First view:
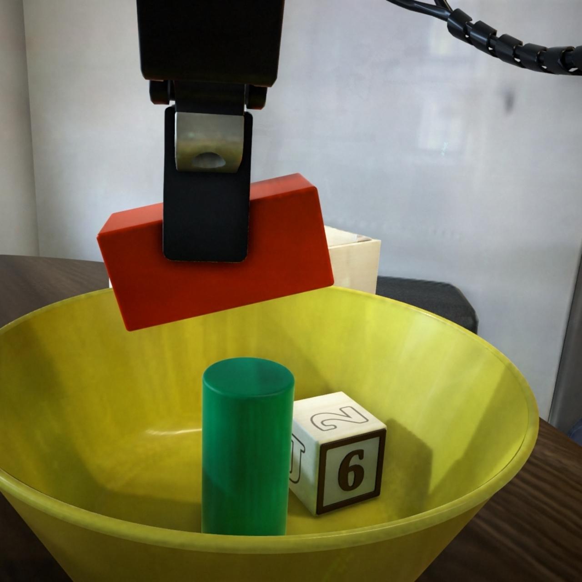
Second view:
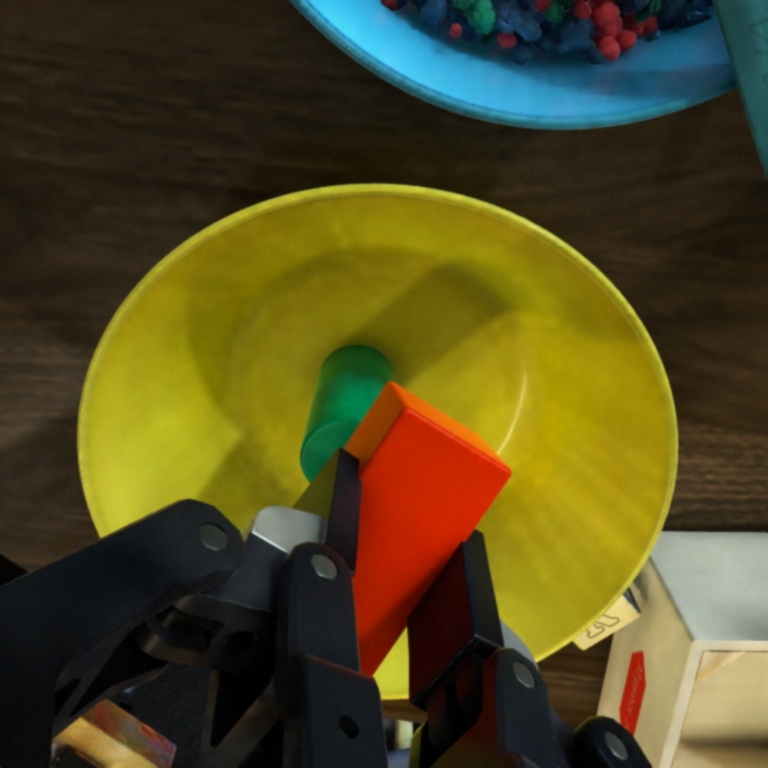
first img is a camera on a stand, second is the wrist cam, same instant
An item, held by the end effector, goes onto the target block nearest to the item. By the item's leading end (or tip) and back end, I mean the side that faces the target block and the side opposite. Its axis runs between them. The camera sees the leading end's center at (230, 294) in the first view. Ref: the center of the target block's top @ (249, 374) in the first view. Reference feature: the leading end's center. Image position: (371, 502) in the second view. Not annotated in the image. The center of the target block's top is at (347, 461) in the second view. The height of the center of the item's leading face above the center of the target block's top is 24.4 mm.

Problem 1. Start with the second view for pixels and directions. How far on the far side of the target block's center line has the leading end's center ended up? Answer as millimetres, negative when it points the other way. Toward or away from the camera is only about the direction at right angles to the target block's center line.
-3.2

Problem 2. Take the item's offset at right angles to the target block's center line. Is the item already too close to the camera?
Yes

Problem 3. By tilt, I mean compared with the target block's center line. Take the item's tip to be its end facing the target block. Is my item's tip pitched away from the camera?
Yes.

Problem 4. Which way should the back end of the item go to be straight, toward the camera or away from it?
Away from the camera, by 13°.

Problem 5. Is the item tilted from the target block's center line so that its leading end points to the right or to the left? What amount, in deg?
Left, 7°
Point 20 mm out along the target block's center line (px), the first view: (251, 313)
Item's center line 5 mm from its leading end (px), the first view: (226, 279)
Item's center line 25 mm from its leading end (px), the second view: (383, 545)
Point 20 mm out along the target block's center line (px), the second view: (343, 500)
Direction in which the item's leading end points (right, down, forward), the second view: [-0.12, -0.21, 0.97]
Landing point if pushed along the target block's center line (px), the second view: (373, 454)
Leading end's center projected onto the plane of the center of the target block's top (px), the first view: (227, 368)

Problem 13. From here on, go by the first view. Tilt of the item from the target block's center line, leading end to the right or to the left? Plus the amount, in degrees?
Right, 15°

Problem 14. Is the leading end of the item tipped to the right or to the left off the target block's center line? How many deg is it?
Right, 15°

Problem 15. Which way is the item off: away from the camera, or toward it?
away

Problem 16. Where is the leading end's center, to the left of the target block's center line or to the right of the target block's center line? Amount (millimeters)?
Left, 6.7 mm

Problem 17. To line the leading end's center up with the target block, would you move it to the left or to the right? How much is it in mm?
Right, 6.7 mm

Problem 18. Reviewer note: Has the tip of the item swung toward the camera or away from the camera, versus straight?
The tip has swung 2° away from the camera.
